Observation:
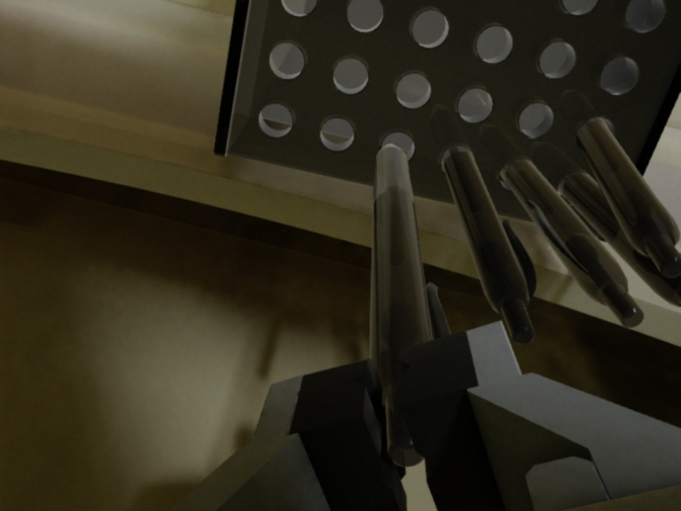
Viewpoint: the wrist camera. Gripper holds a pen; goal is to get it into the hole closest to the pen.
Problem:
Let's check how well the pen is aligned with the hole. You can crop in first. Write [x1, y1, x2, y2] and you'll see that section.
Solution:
[340, 100, 440, 200]
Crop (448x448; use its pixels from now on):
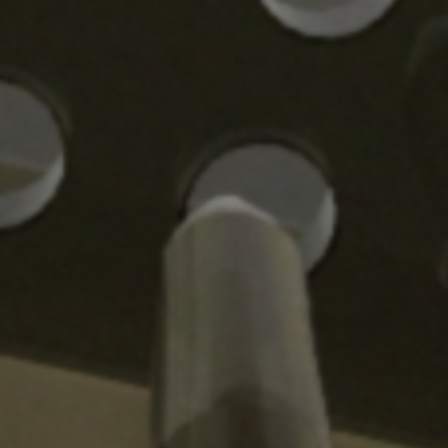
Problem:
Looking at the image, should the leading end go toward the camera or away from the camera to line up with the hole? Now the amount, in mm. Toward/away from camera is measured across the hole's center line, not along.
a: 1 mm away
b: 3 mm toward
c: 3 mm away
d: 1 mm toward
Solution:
a
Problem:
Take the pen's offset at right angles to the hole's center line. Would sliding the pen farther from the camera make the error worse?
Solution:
No
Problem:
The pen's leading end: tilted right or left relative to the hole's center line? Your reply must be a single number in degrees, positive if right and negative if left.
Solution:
1
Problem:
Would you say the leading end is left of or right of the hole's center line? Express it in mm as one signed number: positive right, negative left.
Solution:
-2
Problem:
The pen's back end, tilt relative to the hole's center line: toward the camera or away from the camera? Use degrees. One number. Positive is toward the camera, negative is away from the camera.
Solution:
1
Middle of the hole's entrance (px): (260, 218)
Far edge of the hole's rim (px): (271, 290)
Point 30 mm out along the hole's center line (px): (284, 357)
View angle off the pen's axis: 16°
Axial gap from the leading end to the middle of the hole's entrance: 2 mm
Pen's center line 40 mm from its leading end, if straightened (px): (254, 413)
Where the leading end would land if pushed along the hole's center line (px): (225, 209)
